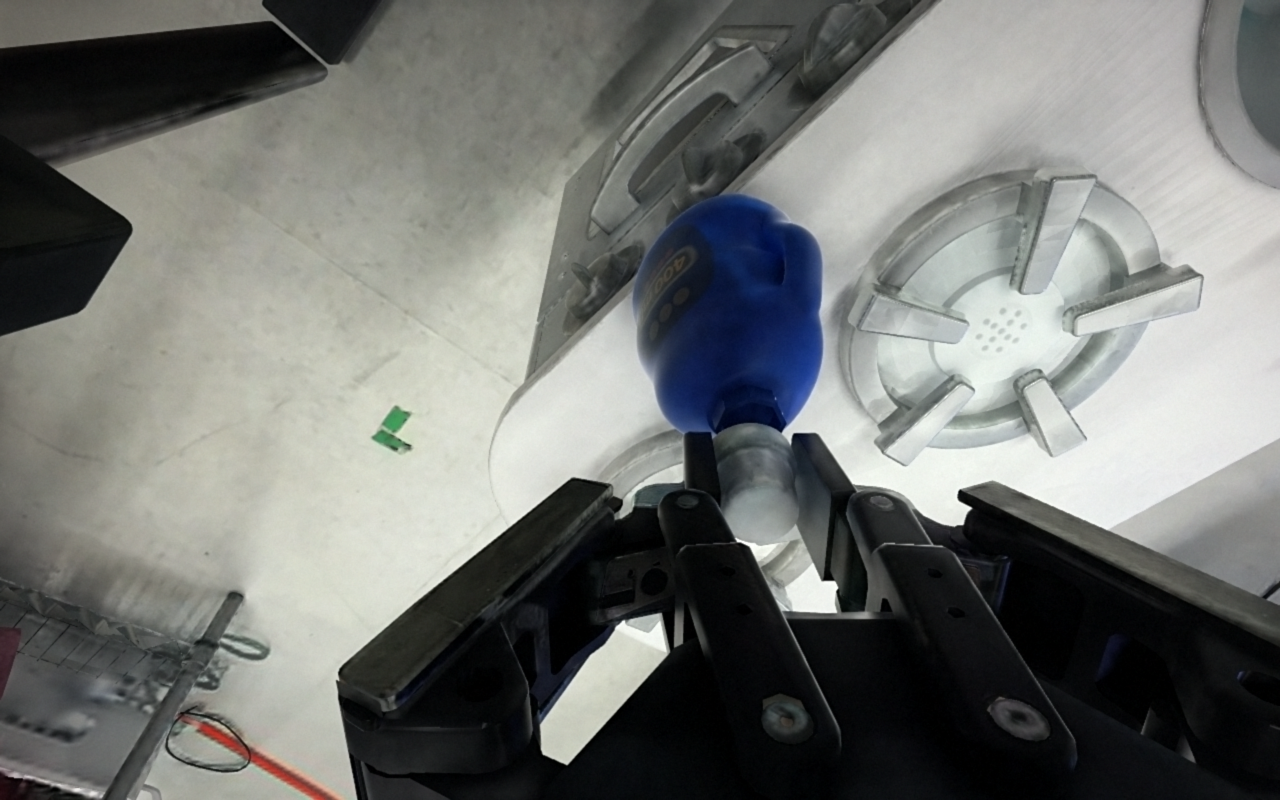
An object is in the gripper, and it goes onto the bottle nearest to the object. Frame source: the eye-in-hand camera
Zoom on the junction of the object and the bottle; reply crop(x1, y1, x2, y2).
crop(630, 350, 820, 540)
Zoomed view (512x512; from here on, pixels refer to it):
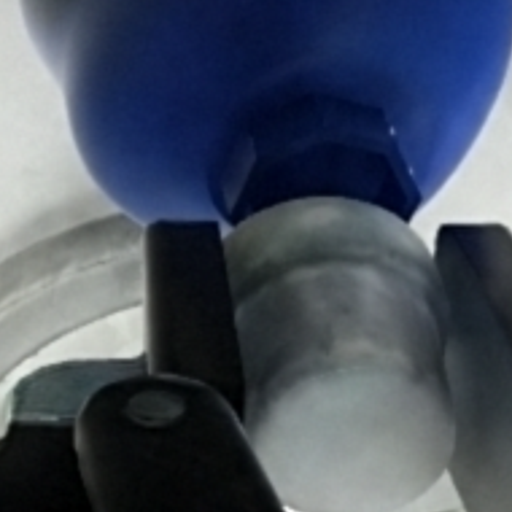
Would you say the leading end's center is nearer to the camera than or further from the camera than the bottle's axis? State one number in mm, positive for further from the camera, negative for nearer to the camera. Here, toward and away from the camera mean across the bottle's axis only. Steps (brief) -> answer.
Leading end at (315, 297), bottle at (325, 209)
Gap along the axis ≈ 5.5 mm
Pushed straight on, it lands at (306, 263)
Its miss has a component of 47.2 px further from the camera
Scale that way ≈ 7.54 px/mm
Offset = 47.2 / 7.54 = 6.3 mm
So: 6.3
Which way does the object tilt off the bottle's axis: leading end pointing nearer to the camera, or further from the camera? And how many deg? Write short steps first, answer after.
Leading end at (315, 297)
20 mm back along its center line: (346, 420)
If it were straight, that would be at (354, 437)
The difference has a component of 17.3 px nearer to the camera
At about 7.8 px/mm, that's 17.3 / 7.8 = 2.2 mm
Its rear end leans asin(2.2 / 20) = 6° that way, so its leading end points further from the camera
So: 6° further
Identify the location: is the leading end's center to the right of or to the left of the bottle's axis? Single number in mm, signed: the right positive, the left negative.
-3.4
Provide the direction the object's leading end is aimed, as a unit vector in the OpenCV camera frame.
[0.01, -0.48, 0.88]
